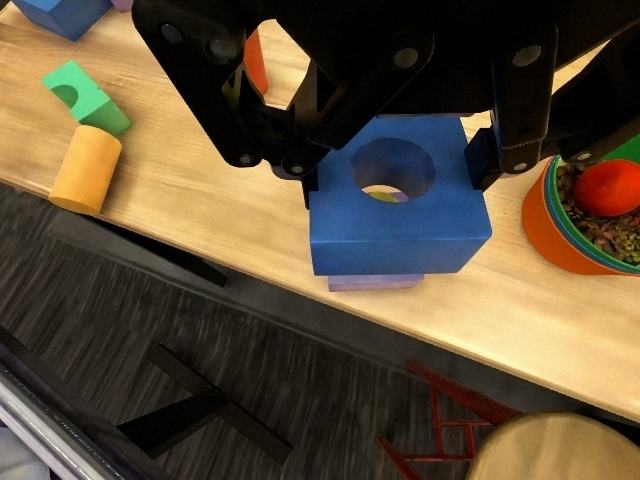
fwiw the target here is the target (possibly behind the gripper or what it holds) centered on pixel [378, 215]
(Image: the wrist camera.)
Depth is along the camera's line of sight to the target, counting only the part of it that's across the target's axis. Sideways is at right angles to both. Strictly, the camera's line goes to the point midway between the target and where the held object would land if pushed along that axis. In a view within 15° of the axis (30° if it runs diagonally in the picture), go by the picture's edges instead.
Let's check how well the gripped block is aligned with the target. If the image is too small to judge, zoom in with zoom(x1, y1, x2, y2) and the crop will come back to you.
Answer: zoom(290, 140, 500, 350)
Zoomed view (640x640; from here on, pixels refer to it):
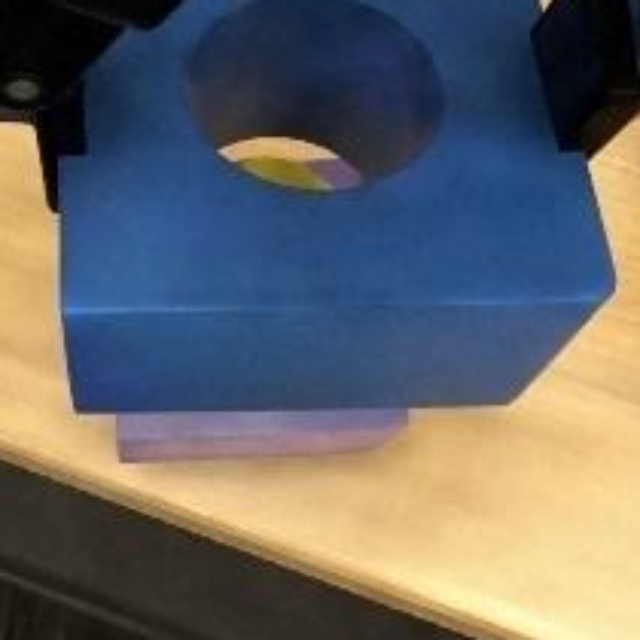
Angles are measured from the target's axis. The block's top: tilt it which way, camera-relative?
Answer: Toward the camera.
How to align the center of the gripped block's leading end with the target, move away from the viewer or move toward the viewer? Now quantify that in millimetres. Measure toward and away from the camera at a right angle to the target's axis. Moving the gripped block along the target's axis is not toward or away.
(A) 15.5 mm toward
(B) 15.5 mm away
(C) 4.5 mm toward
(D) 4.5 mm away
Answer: B
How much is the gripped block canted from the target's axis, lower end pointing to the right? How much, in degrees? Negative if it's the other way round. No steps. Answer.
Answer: 3.8
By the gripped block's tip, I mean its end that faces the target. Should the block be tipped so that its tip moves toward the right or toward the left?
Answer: Its tip should move toward the left.
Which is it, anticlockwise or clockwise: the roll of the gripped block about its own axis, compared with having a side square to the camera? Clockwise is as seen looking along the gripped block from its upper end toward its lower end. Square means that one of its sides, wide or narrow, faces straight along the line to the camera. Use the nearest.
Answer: Anticlockwise
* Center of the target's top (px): [269, 229]
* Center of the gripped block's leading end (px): [276, 220]
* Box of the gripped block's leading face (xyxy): [72, 58, 526, 415]
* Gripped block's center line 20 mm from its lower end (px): [293, 155]
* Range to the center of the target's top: 22.1 cm
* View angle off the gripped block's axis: 33.6 degrees
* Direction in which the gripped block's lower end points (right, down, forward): [0.03, 0.46, 0.89]
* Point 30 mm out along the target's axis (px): [292, 171]
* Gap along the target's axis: 39.1 mm
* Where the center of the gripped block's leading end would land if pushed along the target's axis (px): [248, 289]
